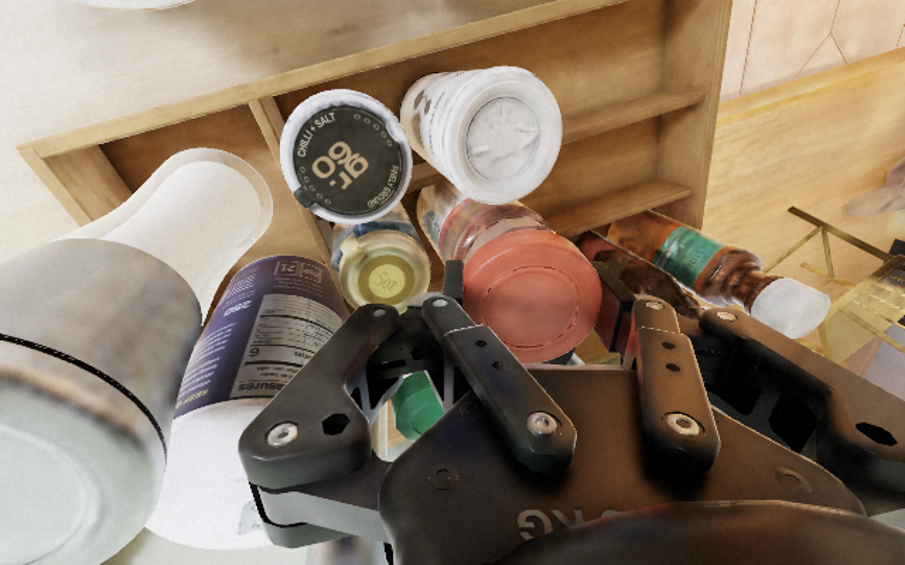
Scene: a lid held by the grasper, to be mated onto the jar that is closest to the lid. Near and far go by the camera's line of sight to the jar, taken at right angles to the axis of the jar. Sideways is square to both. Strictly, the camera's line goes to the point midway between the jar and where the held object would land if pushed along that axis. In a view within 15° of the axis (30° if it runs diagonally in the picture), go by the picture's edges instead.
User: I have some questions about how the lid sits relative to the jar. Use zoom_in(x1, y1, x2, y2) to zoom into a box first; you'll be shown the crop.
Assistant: zoom_in(450, 220, 660, 430)
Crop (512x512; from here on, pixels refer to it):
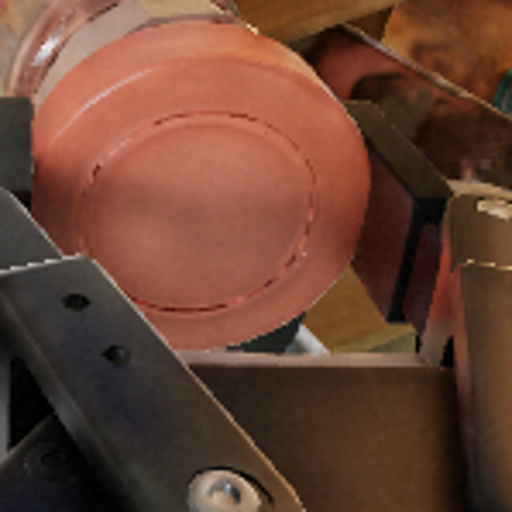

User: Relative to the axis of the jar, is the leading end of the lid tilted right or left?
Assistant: right

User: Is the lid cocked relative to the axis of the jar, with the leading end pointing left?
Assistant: no
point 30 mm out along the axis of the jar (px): (251, 221)
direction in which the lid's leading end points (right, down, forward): [0.00, -0.48, 0.88]
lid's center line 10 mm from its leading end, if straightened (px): (206, 203)

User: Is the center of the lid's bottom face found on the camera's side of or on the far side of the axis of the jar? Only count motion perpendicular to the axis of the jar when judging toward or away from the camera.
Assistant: camera's side
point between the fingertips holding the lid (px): (171, 142)
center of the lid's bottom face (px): (180, 173)
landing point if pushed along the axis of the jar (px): (147, 136)
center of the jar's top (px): (172, 136)
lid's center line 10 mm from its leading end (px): (190, 204)
